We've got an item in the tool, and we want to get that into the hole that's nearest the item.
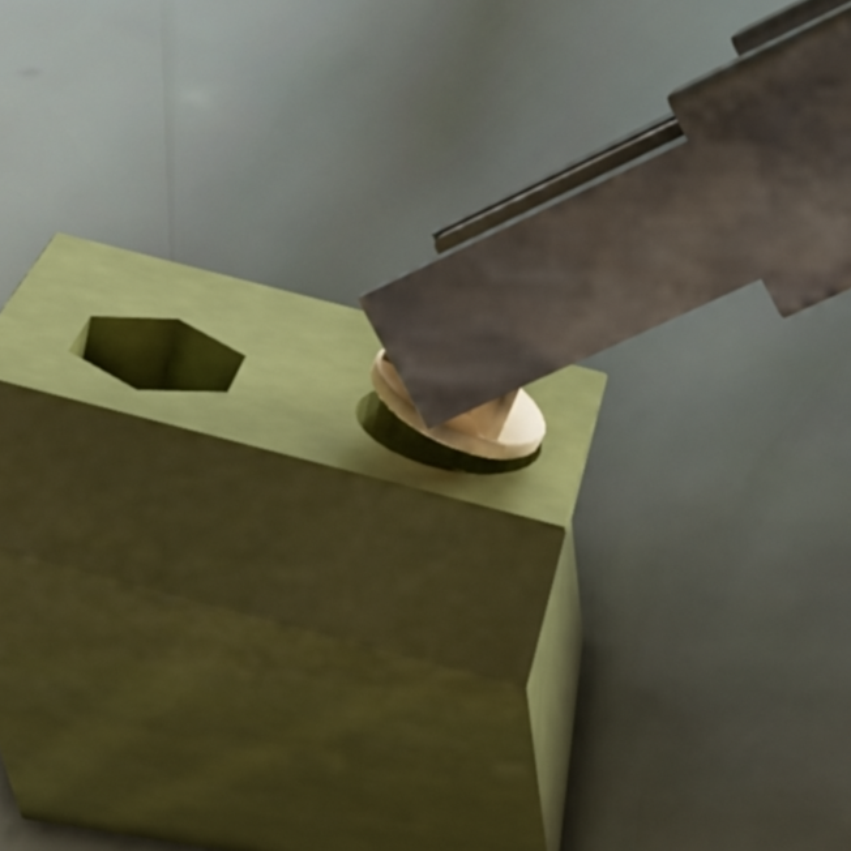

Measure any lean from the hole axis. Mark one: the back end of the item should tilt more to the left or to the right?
left
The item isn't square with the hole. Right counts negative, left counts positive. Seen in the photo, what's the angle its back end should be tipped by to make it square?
11°
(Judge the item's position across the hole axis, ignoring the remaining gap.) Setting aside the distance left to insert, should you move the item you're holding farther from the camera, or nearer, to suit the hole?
Farther
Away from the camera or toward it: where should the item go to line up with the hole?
Away from it
